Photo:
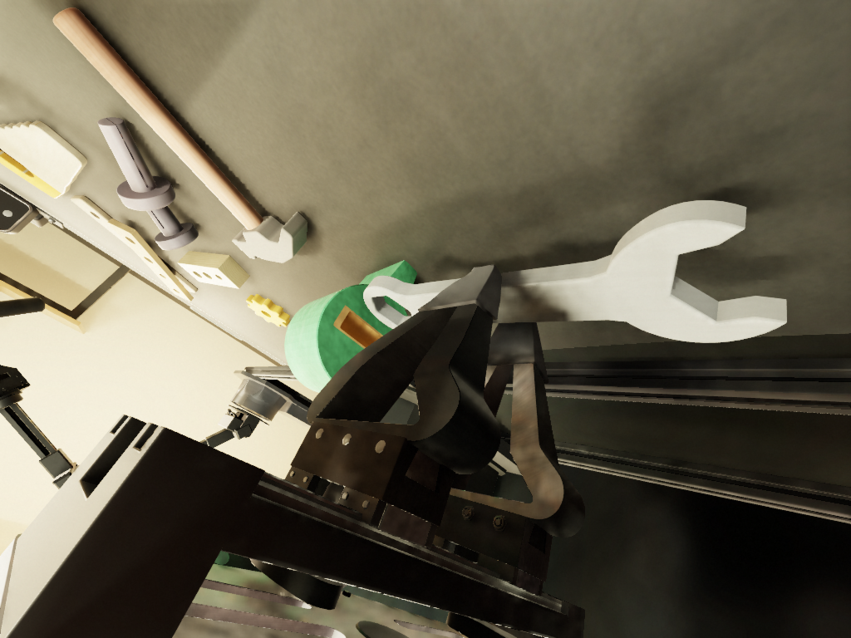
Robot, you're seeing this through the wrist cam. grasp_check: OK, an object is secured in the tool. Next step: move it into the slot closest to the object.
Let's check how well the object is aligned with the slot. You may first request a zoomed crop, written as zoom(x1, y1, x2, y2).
zoom(290, 100, 630, 440)
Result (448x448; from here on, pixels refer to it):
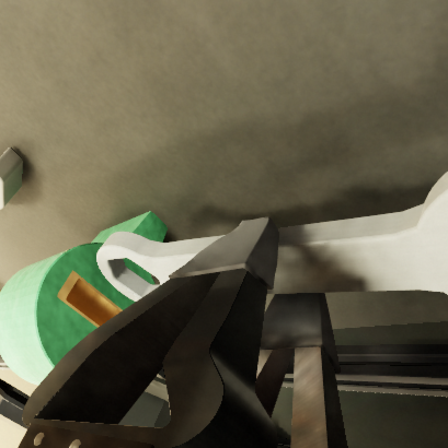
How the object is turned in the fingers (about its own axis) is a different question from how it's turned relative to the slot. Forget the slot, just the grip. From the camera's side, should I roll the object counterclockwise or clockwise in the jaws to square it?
counterclockwise
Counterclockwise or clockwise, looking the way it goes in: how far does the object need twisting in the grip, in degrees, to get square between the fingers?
counterclockwise, 5 degrees
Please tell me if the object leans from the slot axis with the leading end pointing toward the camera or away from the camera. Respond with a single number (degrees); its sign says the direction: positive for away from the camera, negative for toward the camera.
-1
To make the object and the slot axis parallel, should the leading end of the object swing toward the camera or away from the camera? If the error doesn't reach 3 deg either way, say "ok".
ok
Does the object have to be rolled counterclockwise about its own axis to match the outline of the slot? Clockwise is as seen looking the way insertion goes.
Yes
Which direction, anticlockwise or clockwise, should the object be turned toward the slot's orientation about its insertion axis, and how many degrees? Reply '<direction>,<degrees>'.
anticlockwise,5
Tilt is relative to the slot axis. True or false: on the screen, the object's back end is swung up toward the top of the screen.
False
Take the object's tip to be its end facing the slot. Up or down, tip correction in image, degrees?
Down 6°
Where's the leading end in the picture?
(113, 274)
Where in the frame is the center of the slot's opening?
(106, 315)
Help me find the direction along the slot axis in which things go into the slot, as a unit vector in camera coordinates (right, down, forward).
[-0.65, 0.13, 0.75]
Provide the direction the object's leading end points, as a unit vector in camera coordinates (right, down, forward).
[-0.69, 0.02, 0.73]
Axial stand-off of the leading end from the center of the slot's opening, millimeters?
10.8 mm
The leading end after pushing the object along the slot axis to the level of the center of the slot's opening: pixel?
(100, 278)
